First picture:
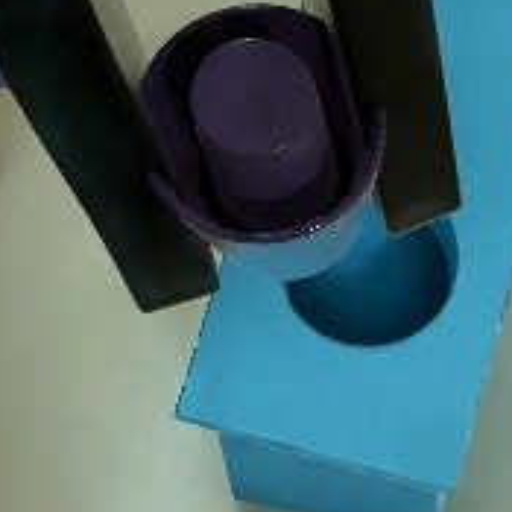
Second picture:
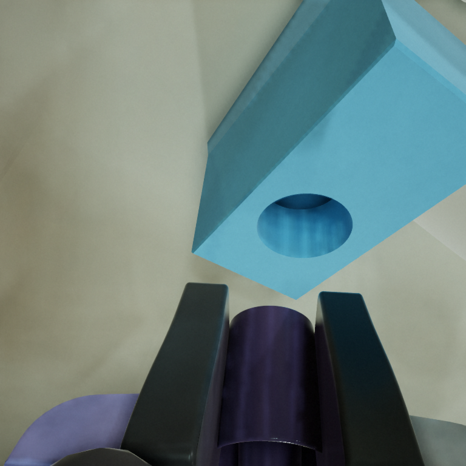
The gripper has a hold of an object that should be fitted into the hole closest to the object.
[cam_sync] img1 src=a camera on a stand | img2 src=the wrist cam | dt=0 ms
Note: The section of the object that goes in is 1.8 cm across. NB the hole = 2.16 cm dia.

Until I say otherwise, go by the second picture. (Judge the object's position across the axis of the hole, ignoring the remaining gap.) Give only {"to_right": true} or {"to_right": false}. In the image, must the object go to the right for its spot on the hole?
{"to_right": true}

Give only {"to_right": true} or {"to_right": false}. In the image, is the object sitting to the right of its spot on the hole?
{"to_right": false}

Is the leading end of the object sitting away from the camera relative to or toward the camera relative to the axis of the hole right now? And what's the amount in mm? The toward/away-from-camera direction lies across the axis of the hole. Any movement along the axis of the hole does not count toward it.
2.9 mm toward

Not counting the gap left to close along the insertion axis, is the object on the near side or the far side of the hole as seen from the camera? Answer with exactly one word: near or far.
near

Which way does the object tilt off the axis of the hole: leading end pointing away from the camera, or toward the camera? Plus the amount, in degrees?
1.6 deg away

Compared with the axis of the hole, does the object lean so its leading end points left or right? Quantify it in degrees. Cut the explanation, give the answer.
0.4 deg left
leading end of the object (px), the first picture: (284, 200)
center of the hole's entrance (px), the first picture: (367, 256)
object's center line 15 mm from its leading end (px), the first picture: (270, 152)
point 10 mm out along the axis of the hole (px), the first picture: (367, 239)
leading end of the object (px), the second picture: (270, 328)
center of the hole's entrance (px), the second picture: (304, 228)
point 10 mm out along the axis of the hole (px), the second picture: (305, 262)
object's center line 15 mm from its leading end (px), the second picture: (270, 409)
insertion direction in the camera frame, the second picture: [0.07, -0.74, 0.67]
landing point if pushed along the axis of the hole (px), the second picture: (272, 220)
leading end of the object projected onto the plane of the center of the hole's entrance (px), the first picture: (302, 256)

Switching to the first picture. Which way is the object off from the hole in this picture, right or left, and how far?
Left, 7.6 mm

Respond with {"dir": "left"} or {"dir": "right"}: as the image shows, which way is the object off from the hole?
{"dir": "left"}
